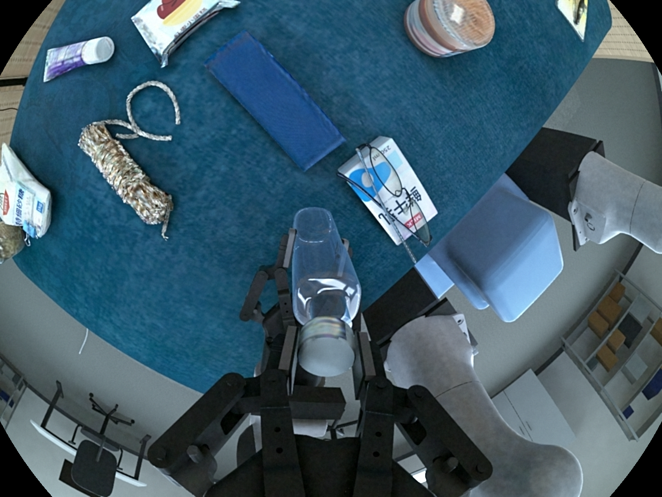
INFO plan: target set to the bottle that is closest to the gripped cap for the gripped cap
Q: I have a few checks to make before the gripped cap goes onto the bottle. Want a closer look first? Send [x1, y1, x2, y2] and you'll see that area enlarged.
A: [270, 280, 370, 380]
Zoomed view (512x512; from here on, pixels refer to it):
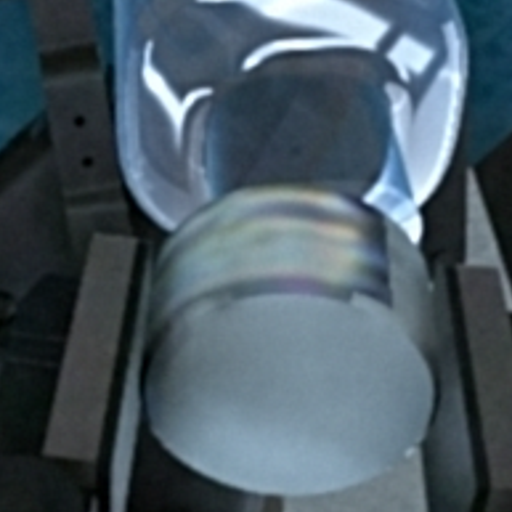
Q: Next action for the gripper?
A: Swing the gripped cap's tail end 5.8 degrees to the right and 6.9 degrees away from the viewer, pivoting on its leading end. Move the gripped cap 4.2 mm to the right. Then slide it straight on.
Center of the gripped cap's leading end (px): [290, 296]
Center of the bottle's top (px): [319, 259]
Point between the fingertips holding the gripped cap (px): [288, 342]
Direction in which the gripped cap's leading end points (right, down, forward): [-0.01, -0.37, 0.93]
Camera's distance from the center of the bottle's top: 16.6 cm
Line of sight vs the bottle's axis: 46.8 degrees
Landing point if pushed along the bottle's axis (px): [285, 263]
